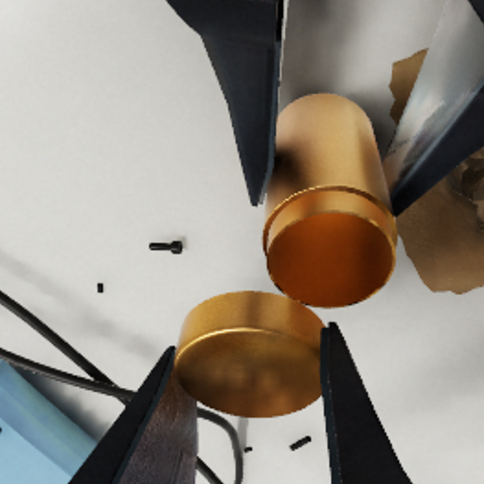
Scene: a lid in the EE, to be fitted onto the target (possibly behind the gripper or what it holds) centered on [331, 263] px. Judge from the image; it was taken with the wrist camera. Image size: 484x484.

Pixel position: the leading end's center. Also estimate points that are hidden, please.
x=254, y=342

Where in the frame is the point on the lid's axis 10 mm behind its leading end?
x=250, y=378

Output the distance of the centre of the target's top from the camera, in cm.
12.7 cm

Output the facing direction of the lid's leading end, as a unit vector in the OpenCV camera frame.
[0.09, -0.55, 0.83]

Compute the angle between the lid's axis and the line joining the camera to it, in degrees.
50.6 degrees

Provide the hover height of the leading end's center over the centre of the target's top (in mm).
16 mm

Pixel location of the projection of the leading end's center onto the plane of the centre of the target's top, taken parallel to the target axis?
x=259, y=291

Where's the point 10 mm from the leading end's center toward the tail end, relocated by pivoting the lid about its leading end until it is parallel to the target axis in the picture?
x=251, y=378

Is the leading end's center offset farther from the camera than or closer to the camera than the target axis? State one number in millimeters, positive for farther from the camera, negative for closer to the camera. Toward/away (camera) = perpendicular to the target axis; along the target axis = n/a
10

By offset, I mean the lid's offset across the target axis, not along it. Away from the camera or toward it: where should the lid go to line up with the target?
Toward it

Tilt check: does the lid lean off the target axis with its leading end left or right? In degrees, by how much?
Right, 0.2 degrees
